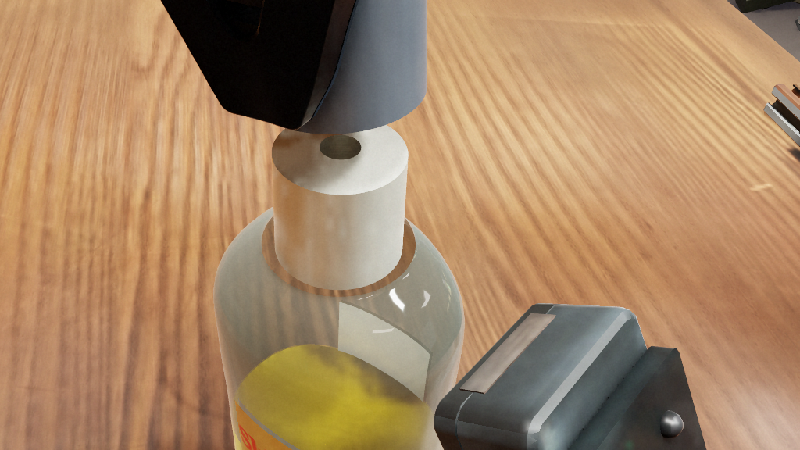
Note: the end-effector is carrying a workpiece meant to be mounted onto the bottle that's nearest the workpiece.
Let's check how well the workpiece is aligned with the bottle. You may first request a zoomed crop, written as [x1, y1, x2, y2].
[150, 0, 450, 300]
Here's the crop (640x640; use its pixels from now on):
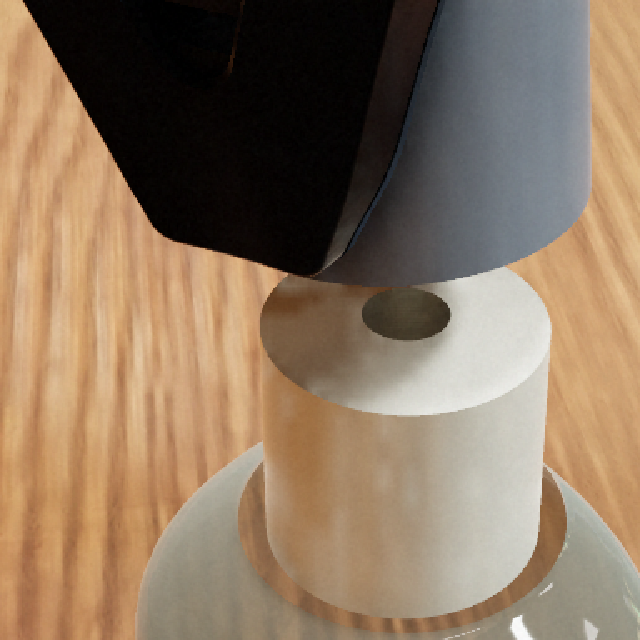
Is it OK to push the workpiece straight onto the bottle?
No. Tilt the workpiece's top 4° right and 3° to the near side, pivoting on its lower end. Then slide it straight on.
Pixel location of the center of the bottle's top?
[406, 314]
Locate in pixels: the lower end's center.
[400, 183]
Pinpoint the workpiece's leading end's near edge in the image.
[398, 286]
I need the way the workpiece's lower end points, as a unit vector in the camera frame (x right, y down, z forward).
[0.01, 0.77, 0.63]
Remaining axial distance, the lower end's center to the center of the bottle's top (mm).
13 mm
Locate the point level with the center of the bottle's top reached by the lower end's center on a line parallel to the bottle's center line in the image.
[399, 312]
